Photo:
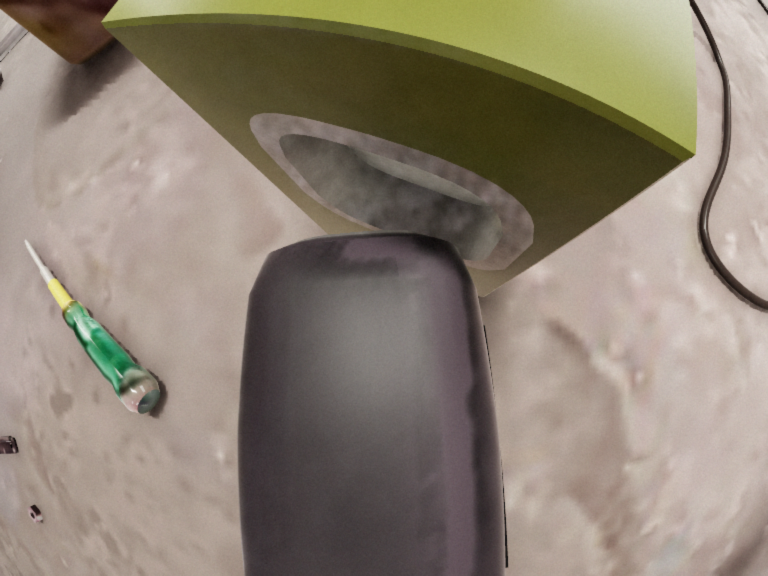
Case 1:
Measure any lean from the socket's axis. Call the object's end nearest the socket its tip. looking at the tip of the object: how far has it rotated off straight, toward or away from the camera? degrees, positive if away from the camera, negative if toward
+12.4°
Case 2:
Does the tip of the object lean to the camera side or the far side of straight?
It leans to the far side, by 12.4°.
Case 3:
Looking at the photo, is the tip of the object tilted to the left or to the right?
To the left.
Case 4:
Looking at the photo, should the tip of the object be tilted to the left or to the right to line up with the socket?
To the right.
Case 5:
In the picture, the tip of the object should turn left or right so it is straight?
right
